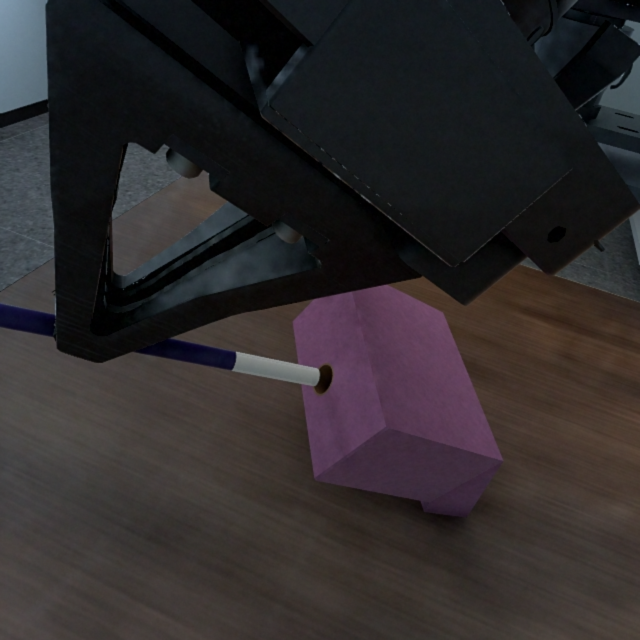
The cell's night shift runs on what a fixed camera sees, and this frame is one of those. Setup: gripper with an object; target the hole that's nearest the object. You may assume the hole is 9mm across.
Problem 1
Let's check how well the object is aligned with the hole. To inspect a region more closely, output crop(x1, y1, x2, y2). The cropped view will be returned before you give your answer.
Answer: crop(220, 280, 340, 400)
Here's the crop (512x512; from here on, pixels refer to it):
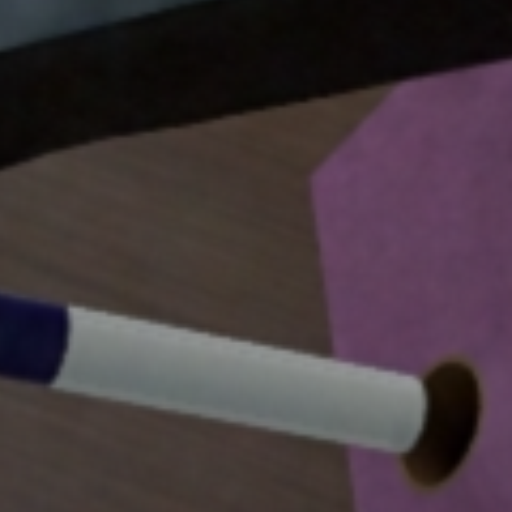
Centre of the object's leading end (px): [405, 414]
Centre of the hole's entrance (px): [440, 423]
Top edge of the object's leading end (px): [414, 377]
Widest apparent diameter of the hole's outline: 129 px
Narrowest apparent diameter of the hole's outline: 72 px
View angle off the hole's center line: 56°
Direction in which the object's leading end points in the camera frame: [0.87, 0.22, 0.45]
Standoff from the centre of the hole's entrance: 2.9 mm
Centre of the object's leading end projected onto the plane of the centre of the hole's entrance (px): [438, 425]
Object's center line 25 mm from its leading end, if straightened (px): [94, 313]

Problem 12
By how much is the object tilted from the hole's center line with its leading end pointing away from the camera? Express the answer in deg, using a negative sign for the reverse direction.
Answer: -6

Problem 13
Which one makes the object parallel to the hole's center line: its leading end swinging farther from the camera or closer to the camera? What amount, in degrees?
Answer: Farther, 6°

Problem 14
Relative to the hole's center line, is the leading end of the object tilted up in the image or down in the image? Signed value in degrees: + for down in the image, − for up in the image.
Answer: -6
